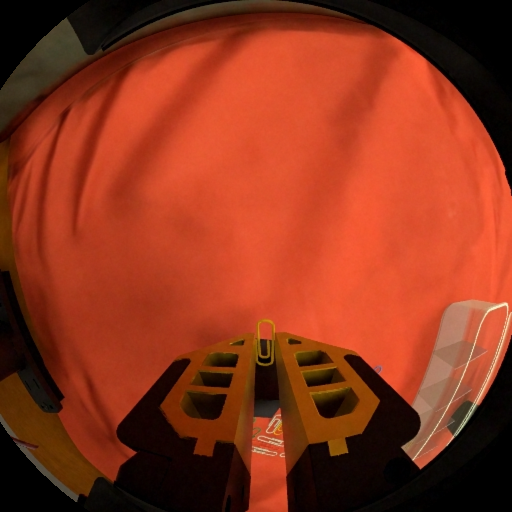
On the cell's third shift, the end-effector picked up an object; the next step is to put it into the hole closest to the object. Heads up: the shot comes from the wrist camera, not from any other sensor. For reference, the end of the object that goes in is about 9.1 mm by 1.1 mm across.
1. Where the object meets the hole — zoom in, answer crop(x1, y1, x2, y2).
crop(210, 320, 310, 420)
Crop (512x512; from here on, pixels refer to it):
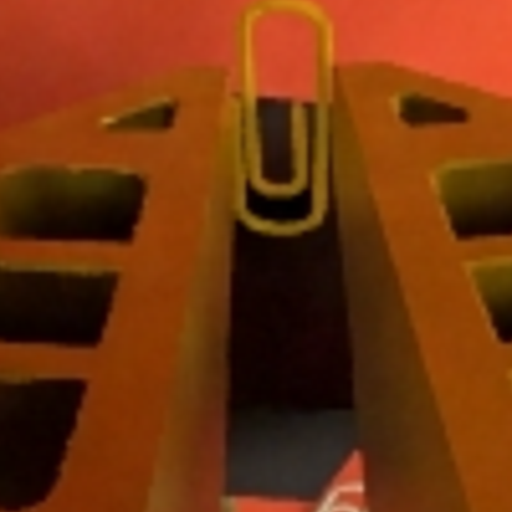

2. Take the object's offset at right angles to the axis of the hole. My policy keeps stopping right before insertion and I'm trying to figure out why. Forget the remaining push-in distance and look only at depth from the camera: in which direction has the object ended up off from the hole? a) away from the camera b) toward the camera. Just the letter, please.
b

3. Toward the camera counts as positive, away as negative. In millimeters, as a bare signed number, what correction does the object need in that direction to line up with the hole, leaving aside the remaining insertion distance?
-3.4

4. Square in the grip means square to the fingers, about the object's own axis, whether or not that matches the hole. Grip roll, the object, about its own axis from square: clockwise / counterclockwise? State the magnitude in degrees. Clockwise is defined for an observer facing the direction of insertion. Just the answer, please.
5.6° clockwise

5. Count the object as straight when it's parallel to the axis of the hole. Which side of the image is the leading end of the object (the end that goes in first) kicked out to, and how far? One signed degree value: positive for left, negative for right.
-11.7°

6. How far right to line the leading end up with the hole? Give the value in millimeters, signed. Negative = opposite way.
-3.9

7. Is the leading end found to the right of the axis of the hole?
Yes

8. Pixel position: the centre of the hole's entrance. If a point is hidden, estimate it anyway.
(249,205)

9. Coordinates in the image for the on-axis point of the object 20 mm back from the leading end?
(275,113)

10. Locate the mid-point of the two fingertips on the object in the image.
(277,106)

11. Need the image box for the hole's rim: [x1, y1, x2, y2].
[179, 173, 317, 236]

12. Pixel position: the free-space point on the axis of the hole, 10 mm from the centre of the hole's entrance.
(267,151)

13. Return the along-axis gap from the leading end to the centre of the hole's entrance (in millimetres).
1.9

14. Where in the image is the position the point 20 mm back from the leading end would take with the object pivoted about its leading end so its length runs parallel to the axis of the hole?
(323,115)

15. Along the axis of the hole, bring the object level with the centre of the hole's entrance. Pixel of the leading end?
(276,241)

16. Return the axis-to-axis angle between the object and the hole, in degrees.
12.1
